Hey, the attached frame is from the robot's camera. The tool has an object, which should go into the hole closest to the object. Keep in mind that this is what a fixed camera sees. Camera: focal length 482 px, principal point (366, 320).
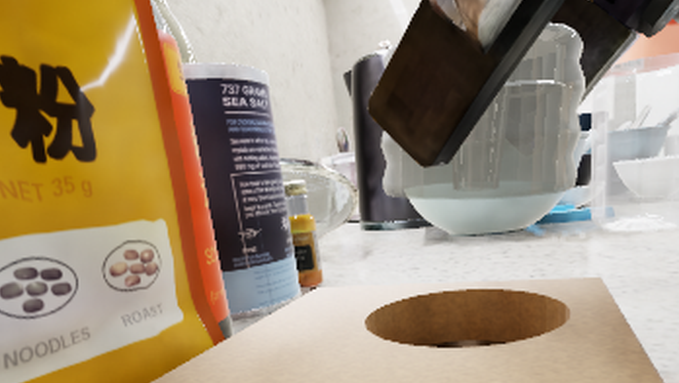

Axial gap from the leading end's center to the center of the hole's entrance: 29.4 mm
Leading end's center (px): (475, 189)
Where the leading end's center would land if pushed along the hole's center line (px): (479, 296)
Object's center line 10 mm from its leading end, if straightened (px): (473, 150)
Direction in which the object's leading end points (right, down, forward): [0.05, 0.94, 0.33]
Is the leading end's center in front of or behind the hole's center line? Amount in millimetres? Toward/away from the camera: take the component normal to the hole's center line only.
Behind, 16.1 mm
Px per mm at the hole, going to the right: 4.0
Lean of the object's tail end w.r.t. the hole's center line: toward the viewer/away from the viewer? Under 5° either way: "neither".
neither
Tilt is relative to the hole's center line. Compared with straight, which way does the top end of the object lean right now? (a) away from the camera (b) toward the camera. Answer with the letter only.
b
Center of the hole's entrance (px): (463, 312)
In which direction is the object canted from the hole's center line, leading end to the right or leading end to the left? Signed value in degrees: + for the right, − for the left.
-4
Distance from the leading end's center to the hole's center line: 16.7 mm
